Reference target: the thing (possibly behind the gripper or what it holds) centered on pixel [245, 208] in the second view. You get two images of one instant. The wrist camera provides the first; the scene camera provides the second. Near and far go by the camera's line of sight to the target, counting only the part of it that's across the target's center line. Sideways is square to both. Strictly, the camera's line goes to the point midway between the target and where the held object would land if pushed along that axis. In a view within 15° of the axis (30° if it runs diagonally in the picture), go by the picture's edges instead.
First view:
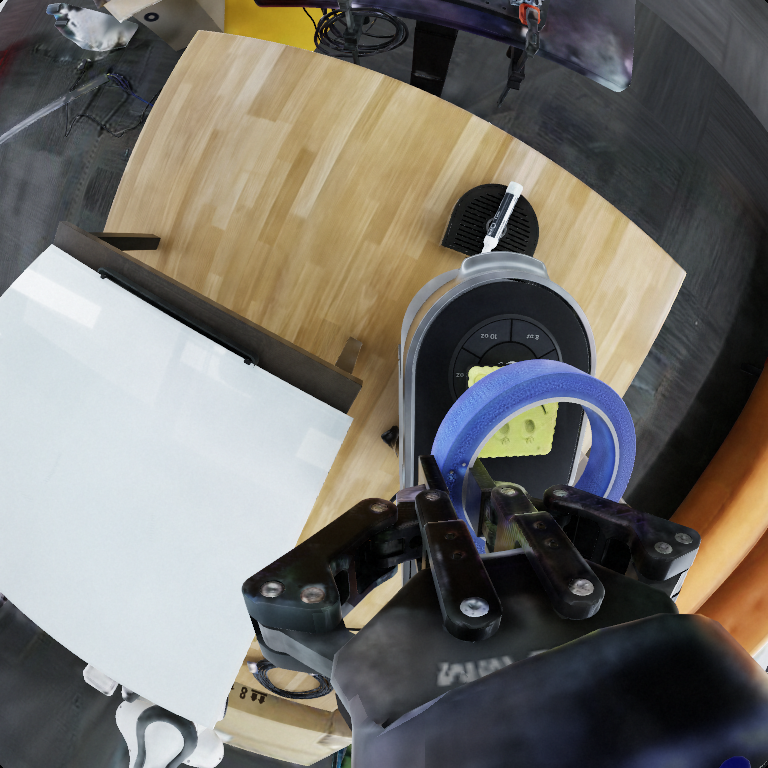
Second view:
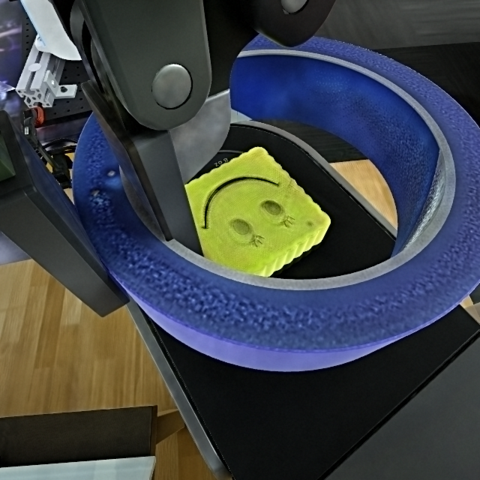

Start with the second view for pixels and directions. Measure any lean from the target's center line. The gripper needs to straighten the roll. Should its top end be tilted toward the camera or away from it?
toward
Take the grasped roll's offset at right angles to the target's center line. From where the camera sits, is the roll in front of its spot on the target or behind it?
in front
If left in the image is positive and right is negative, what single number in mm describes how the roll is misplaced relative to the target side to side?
-9.7 mm
